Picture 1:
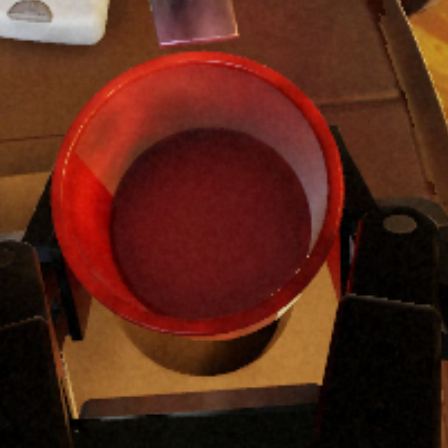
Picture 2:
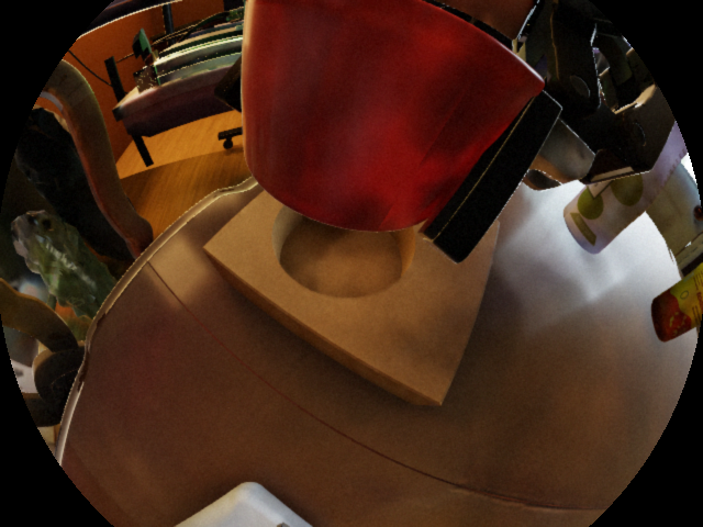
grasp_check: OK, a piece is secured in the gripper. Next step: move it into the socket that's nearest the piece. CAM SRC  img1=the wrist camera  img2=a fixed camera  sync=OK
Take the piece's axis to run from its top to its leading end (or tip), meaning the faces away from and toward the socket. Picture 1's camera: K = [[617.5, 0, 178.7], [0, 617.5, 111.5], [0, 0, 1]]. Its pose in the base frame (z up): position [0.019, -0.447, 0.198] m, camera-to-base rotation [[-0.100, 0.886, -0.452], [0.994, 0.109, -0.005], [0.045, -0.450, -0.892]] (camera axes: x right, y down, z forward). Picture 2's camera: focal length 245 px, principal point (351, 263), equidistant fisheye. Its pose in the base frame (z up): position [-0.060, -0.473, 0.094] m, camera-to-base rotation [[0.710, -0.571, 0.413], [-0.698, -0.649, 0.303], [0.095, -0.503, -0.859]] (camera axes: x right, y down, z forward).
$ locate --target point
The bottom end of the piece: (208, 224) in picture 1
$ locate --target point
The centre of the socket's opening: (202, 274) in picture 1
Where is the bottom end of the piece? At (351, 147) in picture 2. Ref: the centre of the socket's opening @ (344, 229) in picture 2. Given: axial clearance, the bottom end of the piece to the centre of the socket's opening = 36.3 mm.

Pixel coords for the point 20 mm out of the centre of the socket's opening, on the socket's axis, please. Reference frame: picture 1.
(208, 256)
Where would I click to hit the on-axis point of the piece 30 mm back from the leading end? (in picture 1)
(196, 188)
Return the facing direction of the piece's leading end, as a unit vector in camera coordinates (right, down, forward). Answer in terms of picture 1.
[0.12, 0.39, 0.91]
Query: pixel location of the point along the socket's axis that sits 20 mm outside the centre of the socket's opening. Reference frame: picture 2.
(349, 187)
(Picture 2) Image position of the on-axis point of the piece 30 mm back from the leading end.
(396, 28)
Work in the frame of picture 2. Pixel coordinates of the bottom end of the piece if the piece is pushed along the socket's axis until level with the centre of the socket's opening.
(341, 237)
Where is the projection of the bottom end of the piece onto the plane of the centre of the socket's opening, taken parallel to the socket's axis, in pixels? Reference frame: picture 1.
(197, 262)
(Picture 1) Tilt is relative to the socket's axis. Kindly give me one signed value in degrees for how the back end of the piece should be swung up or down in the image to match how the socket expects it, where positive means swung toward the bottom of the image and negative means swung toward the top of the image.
-4°
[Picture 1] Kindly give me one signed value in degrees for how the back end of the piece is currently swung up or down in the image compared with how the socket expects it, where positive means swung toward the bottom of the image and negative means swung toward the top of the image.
+4°
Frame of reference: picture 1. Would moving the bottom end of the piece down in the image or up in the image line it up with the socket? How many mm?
Down, 3.4 mm
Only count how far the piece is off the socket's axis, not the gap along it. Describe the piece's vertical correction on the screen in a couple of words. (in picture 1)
Move it down
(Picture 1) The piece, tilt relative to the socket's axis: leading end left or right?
Right
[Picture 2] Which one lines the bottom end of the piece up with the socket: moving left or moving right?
Right
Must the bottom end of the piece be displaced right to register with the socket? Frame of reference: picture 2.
Yes
